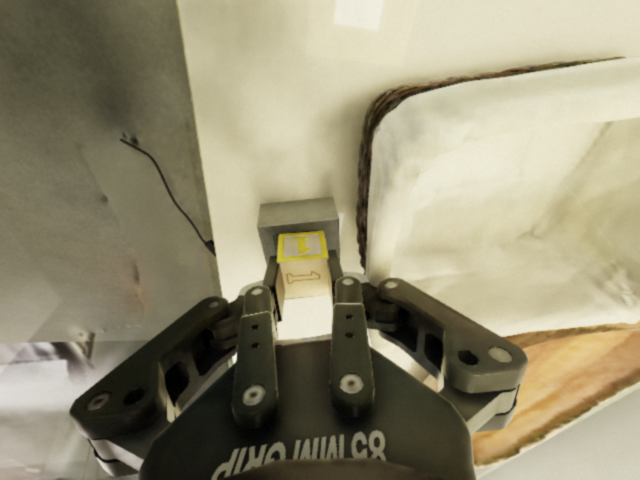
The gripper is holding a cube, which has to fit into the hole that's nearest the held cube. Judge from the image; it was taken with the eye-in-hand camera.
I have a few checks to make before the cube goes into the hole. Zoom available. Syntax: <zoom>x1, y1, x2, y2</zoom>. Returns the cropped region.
<zoom>250, 220, 360, 330</zoom>
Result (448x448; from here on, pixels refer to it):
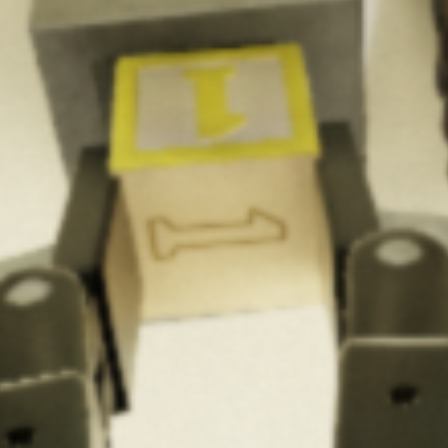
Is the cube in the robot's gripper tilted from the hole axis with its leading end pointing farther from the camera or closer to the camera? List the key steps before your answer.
If it were straight, the cube would be seen about 40° from end-on
It's seen about 36° from end-on
Its back end leans 40 - 36 = 4° closer to the camera, so its leading end points farther from the camera
Answer: farther
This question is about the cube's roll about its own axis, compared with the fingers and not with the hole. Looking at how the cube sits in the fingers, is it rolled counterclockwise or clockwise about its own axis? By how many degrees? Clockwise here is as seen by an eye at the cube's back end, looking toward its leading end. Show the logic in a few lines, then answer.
Across its leading end, its midline runs from [126, 130] to [303, 116]
Square in the fingers, that would run from [126, 132] to [303, 115]
So it's rolled about 1° clockwise
Answer: clockwise, 1 deg
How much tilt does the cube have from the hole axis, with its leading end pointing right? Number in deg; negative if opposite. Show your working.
Leading end at [215, 123]
30 mm back along its center line: [220, 242]
If it were straight, that would be at [224, 253]
The difference has a component of 3.6 px left
At about 6.76 px/mm, that's 3.6 / 6.76 = 0.5 mm
Its back end leans asin(0.5 / 30) = 1° that way, so its leading end points right
Answer: +1
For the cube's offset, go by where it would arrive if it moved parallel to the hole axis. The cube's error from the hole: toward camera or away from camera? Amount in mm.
Toward camera, 1.8 mm.
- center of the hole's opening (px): [194, 122]
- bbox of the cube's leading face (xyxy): [114, 40, 306, 200]
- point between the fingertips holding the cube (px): [221, 192]
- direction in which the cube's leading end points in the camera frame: [-0.08, -0.55, 0.83]
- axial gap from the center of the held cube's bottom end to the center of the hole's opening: 2.9 mm
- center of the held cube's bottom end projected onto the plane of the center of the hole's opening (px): [214, 113]
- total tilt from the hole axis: 4 deg
